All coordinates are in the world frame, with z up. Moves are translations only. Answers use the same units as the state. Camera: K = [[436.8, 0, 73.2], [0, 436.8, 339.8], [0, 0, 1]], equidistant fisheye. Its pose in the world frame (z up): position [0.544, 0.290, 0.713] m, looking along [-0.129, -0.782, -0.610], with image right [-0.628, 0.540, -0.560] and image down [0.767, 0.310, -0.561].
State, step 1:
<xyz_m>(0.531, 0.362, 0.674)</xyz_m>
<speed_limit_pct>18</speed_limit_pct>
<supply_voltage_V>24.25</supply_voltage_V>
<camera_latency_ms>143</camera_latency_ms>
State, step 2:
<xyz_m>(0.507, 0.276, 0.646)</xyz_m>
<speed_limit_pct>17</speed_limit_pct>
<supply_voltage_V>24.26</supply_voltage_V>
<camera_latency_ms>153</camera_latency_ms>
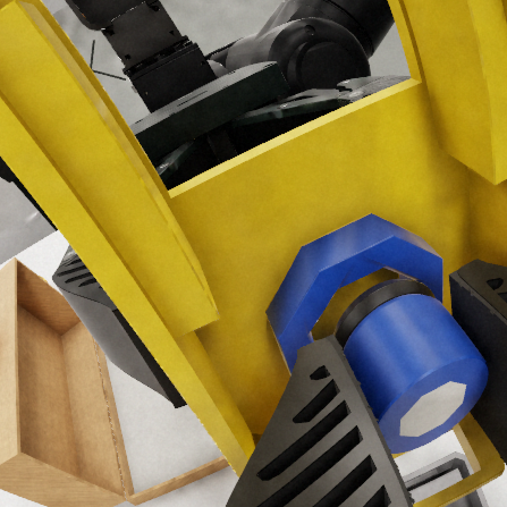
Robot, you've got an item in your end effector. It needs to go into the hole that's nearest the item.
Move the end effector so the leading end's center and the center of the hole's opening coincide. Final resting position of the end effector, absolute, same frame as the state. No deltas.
(0.505, 0.273, 0.641)
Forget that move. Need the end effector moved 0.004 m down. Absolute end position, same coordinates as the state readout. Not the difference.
(0.507, 0.276, 0.642)
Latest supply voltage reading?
24.26 V
